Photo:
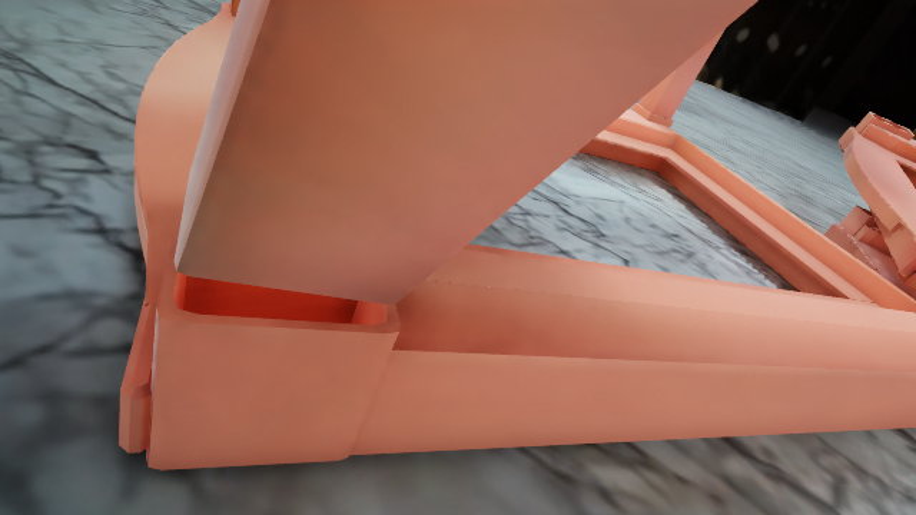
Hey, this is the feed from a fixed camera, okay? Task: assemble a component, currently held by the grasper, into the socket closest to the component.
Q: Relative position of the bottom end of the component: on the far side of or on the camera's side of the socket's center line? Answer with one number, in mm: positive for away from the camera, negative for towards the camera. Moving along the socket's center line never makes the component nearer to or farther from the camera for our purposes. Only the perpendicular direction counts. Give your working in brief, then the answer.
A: Bottom at (300, 238), socket at (288, 283)
Gap along the axis ≈ 12.6 mm
Pushed straight in, it lands at (287, 294)
Its miss has a component of 11.6 px towards the camera
Scale that way ≈ 3.47 px/mm
Offset = 11.6 / 3.47 = 3.3 mm
Answer: -3.3

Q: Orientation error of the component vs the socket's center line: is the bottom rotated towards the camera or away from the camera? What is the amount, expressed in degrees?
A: Away, 24°

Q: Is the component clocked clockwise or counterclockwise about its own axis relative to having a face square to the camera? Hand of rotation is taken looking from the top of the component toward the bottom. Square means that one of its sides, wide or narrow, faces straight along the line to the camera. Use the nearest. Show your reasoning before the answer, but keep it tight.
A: Across its bottom, its midline runs from (182, 215) to (396, 257)
Square to the camera, that would run from (201, 176) to (389, 294)
So it's rolled about 26° counterclockwise
Answer: Counterclockwise

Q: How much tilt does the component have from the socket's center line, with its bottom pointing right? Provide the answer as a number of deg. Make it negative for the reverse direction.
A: -11

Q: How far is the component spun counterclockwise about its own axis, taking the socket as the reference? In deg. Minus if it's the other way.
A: 1

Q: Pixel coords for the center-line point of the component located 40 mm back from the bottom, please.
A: (414, 72)

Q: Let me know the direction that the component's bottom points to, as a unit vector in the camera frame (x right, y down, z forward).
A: [-0.54, 0.44, 0.72]

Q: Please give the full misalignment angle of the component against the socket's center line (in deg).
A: 26°
